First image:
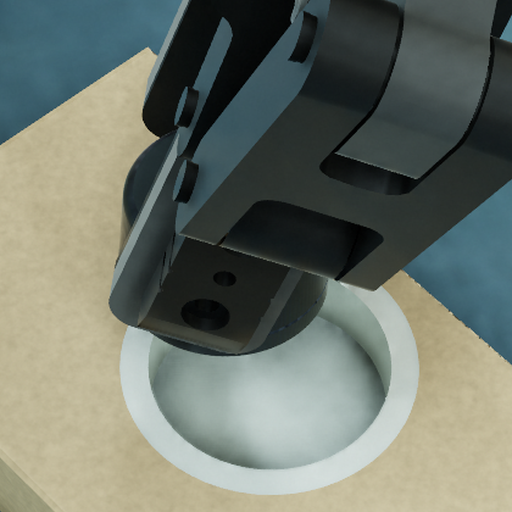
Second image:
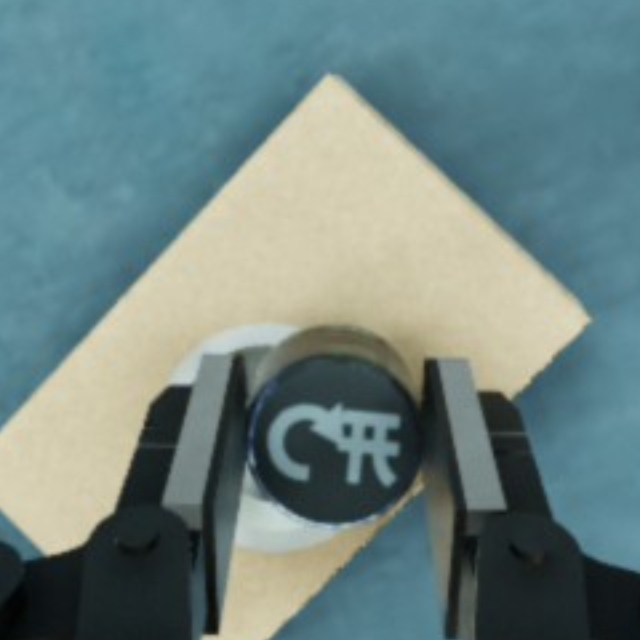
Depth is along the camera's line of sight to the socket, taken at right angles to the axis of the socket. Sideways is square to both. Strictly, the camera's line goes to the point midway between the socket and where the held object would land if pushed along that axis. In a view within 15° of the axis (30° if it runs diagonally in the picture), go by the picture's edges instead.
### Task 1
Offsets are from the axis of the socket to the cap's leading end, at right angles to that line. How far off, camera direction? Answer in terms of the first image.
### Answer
13.1 mm too far from the camera.
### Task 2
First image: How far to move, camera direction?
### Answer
13.1 mm toward the camera.
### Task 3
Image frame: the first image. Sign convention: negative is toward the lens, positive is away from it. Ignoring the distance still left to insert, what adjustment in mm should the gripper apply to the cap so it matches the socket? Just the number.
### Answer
-13.1
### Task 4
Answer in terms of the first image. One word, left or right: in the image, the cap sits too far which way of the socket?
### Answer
left
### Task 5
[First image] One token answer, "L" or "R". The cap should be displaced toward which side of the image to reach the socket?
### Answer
R
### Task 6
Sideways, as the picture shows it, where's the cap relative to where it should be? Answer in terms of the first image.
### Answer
Too far left
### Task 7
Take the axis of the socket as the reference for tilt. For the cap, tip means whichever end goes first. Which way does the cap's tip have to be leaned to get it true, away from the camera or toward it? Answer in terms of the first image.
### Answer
Away
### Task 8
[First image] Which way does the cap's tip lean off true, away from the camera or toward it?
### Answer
Toward
